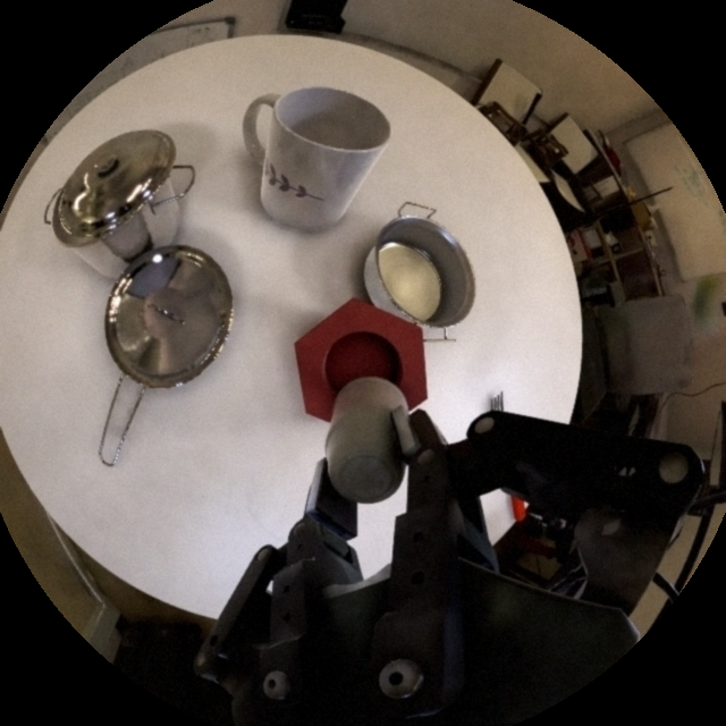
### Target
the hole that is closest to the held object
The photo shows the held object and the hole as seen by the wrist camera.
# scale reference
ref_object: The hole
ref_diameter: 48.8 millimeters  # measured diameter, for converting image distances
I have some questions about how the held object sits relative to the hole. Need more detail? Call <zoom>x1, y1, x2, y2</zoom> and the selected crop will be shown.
<zoom>210, 260, 490, 540</zoom>
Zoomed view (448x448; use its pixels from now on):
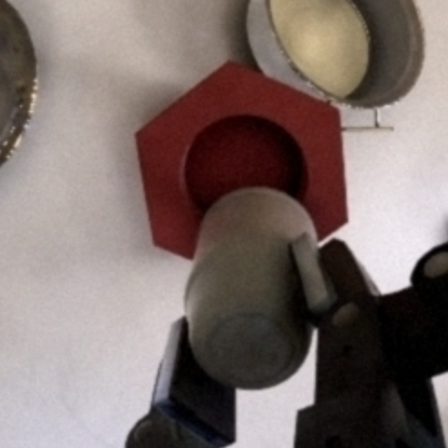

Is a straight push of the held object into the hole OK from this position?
Not yet. Swing the held object's rear end 4 degrees right, pivoting on its leading end. Shift the held object 2.7 mm left and 24.1 mm toward the camera. Then slide it straight in.
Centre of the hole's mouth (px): [244, 179]
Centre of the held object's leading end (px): [257, 244]
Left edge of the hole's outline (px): [180, 185]
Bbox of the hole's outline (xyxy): [179, 115, 307, 240]
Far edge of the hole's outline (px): [249, 240]
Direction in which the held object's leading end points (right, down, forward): [0.05, -0.16, 0.99]

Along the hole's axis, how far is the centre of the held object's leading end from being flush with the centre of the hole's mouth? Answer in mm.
Unclear from nearly end-on: about 1 to 19 mm. A look from the side would help.
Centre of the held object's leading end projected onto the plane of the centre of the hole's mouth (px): [256, 239]
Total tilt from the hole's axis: 4 degrees
